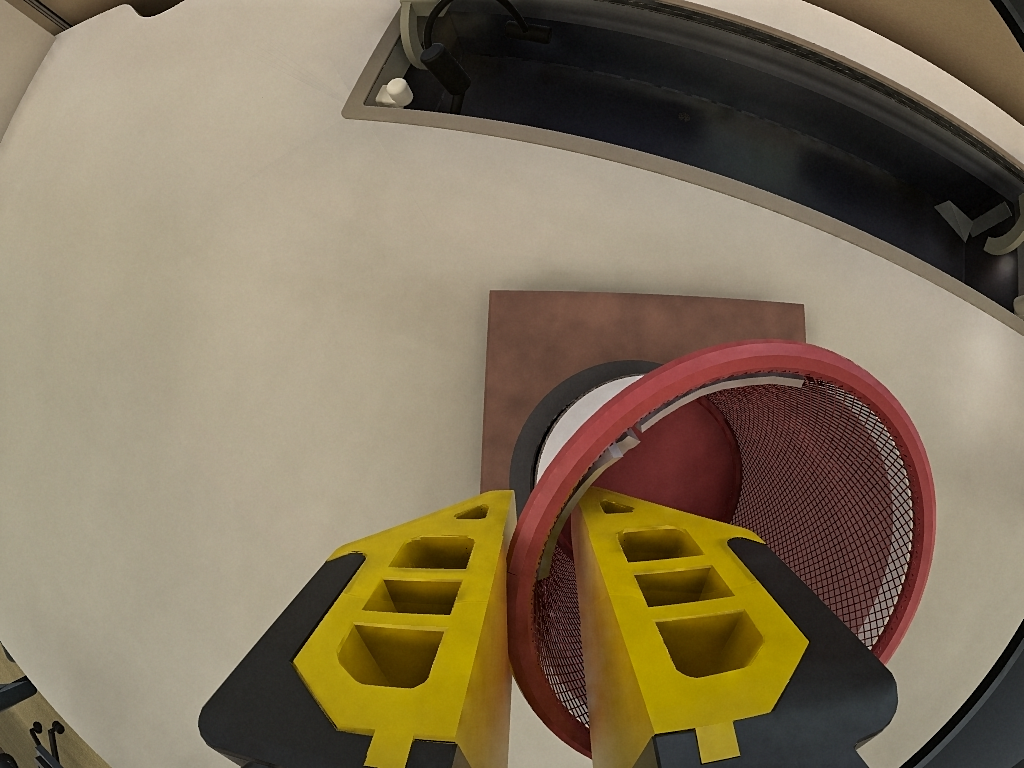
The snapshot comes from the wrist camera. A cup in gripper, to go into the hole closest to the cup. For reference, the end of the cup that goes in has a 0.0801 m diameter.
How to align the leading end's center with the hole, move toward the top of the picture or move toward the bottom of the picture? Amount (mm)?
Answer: down, 1.8 mm
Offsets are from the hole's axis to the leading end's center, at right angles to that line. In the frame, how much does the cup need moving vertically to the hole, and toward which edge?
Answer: 1.8 mm, toward the bottom edge
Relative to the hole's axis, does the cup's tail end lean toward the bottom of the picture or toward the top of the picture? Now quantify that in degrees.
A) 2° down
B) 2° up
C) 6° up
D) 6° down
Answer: D
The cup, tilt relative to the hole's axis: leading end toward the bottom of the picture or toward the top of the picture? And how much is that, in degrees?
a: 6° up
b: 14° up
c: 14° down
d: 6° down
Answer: a
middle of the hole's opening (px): (631, 482)
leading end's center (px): (643, 482)
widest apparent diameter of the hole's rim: 201 px
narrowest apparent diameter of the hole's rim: 194 px
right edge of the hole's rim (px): (727, 479)
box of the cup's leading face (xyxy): [535, 373, 741, 581]
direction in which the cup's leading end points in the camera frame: [0.04, -0.03, 1.00]
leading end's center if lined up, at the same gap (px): (635, 487)
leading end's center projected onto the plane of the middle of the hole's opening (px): (638, 478)
